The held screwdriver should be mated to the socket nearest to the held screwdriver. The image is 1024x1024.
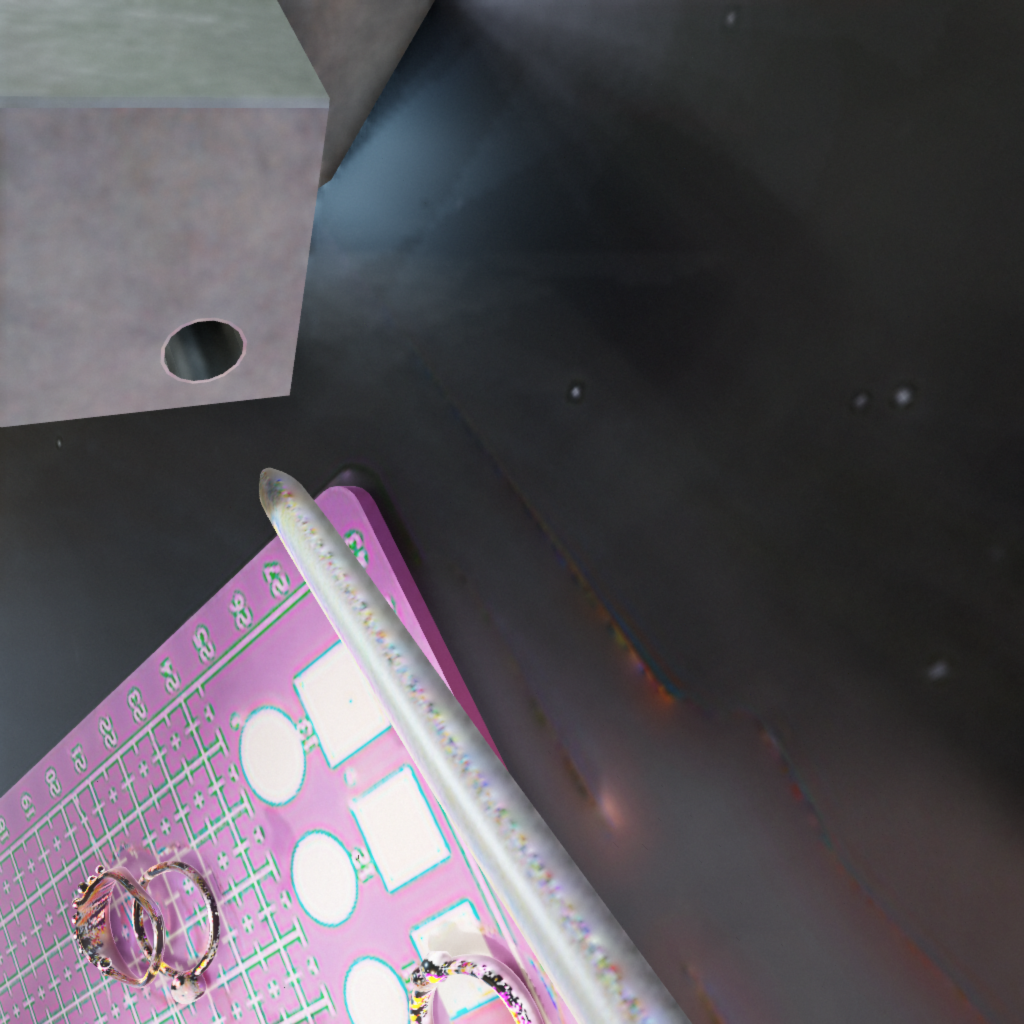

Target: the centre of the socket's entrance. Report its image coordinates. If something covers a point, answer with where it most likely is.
(203, 351)
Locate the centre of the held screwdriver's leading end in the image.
(266, 472)
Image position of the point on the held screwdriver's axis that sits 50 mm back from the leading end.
(548, 925)
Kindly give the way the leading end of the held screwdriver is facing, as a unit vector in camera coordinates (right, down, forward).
[-0.46, -0.51, 0.72]
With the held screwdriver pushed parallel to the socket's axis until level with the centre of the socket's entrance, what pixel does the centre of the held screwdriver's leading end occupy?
(219, 345)
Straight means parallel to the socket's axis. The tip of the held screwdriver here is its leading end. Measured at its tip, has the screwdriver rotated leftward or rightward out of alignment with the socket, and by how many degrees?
Leftward, 6°
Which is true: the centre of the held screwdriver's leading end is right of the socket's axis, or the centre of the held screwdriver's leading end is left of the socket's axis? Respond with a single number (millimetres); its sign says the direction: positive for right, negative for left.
1.6
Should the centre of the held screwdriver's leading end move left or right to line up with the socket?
left
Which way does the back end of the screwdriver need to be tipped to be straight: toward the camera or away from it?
The back end needs to be tipped away from the camera.
